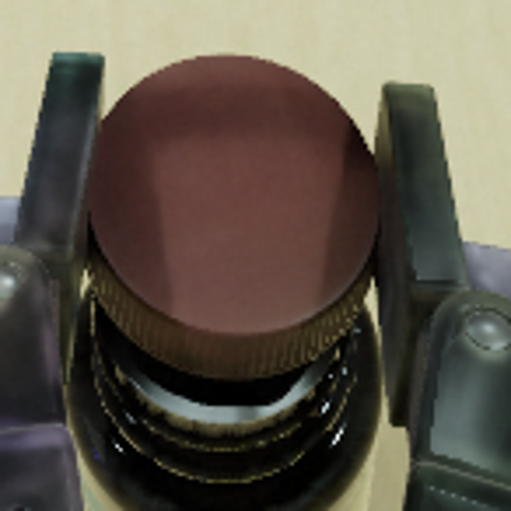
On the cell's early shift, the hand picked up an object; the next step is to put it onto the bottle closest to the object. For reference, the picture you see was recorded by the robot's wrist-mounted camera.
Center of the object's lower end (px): (227, 222)
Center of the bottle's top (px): (221, 284)
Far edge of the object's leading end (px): (226, 89)
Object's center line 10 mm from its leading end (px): (232, 184)
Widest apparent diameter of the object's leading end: 304 px
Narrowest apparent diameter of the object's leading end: 285 px
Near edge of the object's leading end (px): (229, 380)
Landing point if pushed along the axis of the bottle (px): (228, 234)
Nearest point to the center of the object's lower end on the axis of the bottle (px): (221, 272)
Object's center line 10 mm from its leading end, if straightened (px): (227, 182)
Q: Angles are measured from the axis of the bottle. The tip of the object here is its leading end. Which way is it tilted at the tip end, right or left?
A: left
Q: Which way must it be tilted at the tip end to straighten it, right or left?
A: right
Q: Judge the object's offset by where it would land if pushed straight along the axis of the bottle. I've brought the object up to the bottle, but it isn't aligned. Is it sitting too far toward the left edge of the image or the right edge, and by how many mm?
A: The right edge, 1.0 mm
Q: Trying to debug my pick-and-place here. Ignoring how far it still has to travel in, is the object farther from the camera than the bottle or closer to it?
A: Farther
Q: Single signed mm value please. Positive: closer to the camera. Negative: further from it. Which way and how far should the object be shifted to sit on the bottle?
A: 7.1
